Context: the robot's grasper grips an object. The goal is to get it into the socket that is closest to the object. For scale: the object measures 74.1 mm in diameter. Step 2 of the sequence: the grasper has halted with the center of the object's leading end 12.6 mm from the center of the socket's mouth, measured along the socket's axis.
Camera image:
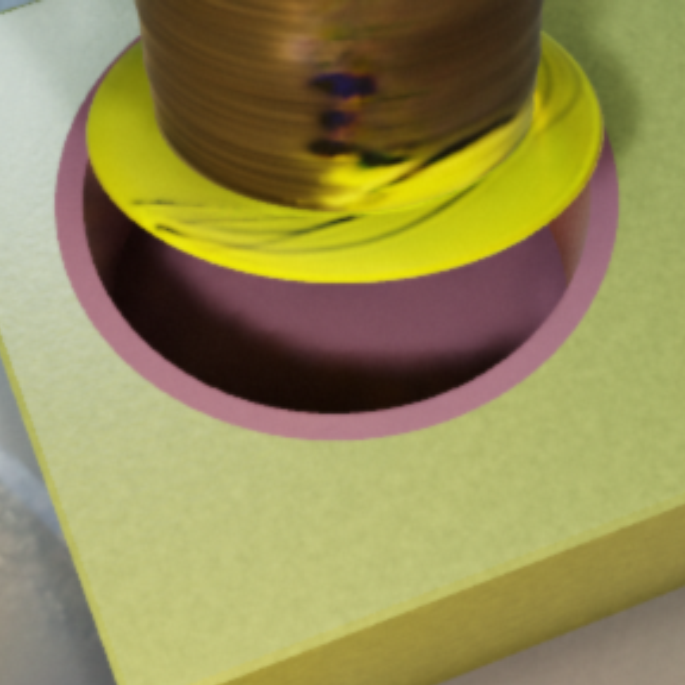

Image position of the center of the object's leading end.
(344, 120)

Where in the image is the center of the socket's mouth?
(336, 186)

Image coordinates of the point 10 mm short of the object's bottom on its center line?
(343, 60)

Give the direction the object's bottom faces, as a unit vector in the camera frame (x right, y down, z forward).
[0.01, 0.71, 0.71]

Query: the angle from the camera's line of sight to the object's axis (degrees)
55.5

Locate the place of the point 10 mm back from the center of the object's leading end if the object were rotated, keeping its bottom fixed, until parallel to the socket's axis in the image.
(344, 77)

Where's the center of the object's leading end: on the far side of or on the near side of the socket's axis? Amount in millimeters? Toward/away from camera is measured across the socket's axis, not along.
2.8 mm to the far side

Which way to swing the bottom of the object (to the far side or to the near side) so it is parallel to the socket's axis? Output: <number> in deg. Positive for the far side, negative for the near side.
19.4

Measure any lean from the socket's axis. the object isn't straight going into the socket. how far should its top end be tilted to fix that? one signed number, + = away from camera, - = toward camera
-19.4°
